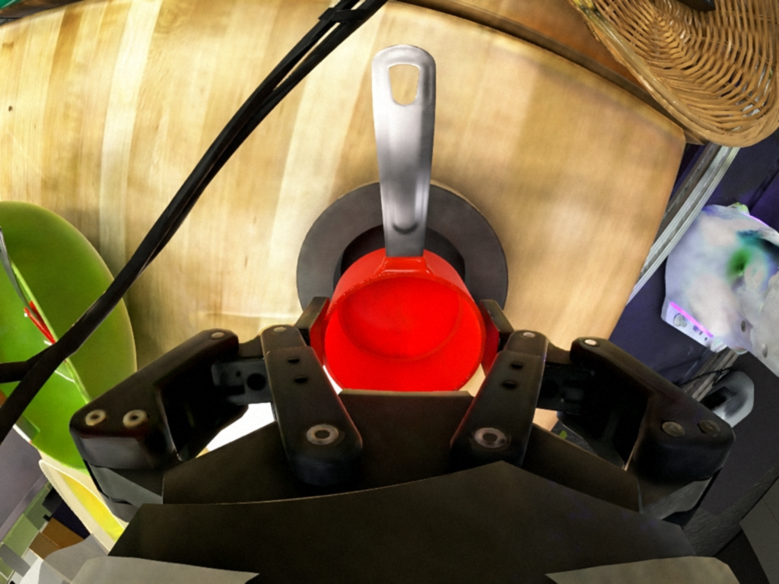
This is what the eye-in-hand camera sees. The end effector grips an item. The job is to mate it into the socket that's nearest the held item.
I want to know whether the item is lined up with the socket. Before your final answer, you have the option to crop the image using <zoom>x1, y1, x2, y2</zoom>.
<zoom>280, 150, 520, 390</zoom>
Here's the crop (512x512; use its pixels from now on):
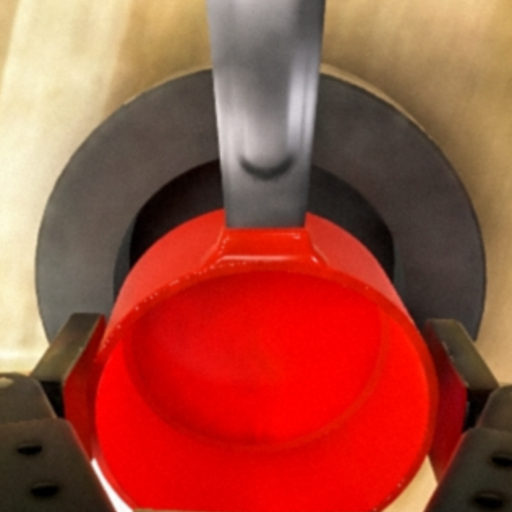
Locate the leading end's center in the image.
(256, 339)
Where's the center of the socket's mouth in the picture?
(258, 298)
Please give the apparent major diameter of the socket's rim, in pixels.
292
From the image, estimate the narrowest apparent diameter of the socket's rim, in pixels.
267
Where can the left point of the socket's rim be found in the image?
(113, 284)
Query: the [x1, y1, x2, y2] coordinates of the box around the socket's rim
[113, 154, 404, 423]
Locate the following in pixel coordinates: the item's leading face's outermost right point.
(395, 347)
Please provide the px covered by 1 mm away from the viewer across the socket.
4.2
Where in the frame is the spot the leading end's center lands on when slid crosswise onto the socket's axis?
(255, 320)
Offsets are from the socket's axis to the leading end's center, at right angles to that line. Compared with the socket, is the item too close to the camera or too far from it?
Too far
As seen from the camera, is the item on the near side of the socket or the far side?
far
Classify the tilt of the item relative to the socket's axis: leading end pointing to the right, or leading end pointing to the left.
left
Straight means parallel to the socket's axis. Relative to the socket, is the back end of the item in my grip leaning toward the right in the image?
Yes
